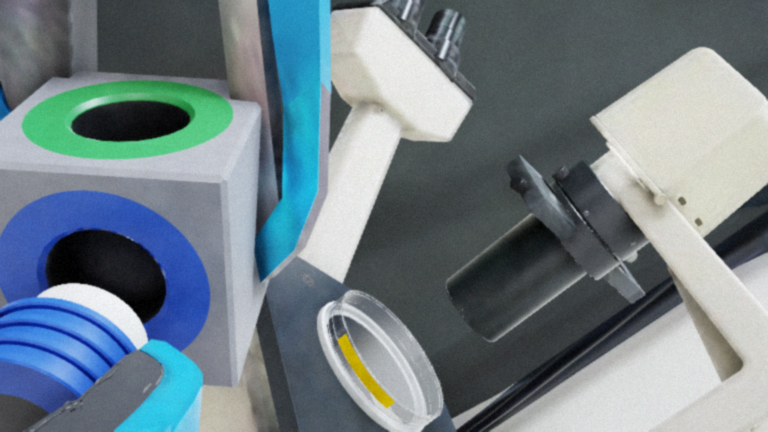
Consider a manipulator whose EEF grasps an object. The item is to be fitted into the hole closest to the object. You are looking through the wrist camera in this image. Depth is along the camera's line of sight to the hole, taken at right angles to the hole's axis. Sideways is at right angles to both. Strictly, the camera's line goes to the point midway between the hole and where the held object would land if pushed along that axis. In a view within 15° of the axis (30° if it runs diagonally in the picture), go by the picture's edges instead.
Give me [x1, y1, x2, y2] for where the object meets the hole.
[0, 82, 350, 432]
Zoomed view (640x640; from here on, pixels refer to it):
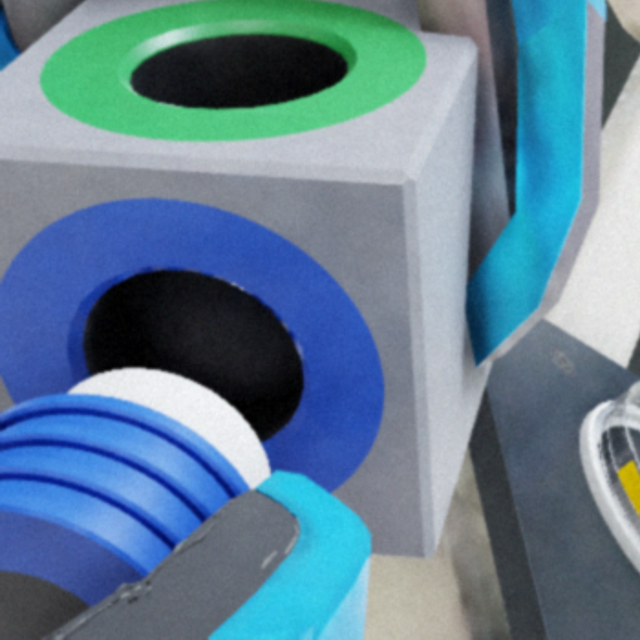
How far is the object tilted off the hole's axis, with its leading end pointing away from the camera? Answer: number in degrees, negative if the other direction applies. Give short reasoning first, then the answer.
Leading end at (162, 462)
30 mm back along its center line: (61, 602)
If it were straight, that would be at (73, 614)
The difference has a component of 5.6 px nearer to the camera
At about 5.74 px/mm, that's 5.6 / 5.74 = 1.0 mm
Its tail end leans asin(1.0 / 30) = 2° that way, so its leading end points further from the camera
So: +2
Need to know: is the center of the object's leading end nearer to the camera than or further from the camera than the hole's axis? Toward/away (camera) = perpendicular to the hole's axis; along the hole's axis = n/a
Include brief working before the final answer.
Leading end at (162, 462), hole at (189, 370)
Gap along the axis ≈ 15.3 mm
Pushed straight in, it lands at (199, 399)
Its miss has a component of 21.1 px further from the camera
Scale that way ≈ 5.24 px/mm
Offset = 21.1 / 5.24 = 4.0 mm
So: further
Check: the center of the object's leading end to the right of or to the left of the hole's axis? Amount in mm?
right, 3.3 mm
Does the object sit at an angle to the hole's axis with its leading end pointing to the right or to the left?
right
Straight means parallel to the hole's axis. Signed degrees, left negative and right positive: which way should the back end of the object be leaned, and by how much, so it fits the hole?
+4°
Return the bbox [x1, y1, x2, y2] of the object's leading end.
[51, 365, 273, 553]
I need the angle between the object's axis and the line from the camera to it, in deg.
42°
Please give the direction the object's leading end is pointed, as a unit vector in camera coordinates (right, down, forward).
[0.08, -0.44, 0.90]
